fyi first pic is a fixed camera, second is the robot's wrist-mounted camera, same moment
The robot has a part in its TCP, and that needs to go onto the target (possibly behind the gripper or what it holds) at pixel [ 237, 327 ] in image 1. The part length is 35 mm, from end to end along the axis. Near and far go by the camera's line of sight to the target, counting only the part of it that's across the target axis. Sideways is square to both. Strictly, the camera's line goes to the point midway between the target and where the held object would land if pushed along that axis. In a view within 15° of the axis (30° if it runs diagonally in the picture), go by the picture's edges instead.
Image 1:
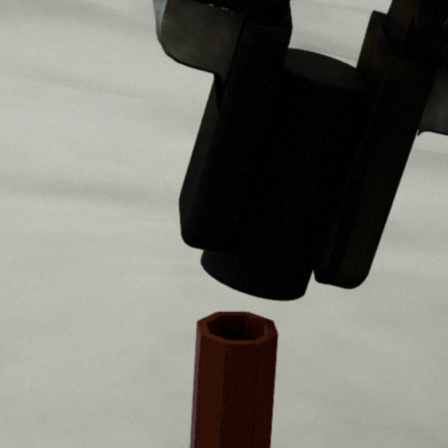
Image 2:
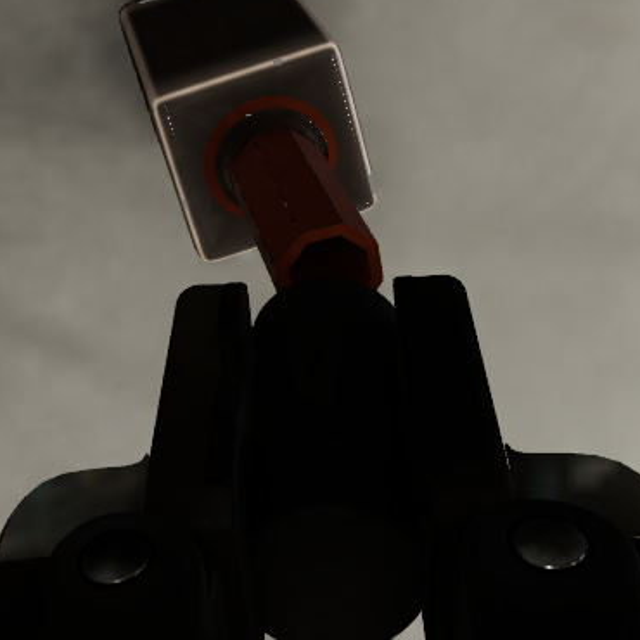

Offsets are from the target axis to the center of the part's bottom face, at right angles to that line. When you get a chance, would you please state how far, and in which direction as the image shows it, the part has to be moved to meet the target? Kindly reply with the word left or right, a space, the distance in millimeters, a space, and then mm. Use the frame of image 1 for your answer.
left 1.8 mm
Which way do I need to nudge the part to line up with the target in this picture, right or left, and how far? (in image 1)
Left, 1.8 mm
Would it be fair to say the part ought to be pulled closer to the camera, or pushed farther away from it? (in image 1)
pulled
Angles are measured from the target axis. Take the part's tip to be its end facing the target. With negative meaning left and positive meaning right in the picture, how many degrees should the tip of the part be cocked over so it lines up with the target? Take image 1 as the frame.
13.8°
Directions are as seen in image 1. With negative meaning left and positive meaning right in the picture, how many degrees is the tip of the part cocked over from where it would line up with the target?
-13.8°
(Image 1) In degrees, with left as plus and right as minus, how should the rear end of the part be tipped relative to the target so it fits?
+13.8°
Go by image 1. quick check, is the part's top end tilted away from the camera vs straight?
yes
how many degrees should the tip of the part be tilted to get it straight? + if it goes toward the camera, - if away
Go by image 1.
-3.8°
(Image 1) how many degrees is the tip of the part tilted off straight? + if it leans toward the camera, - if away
+3.8°
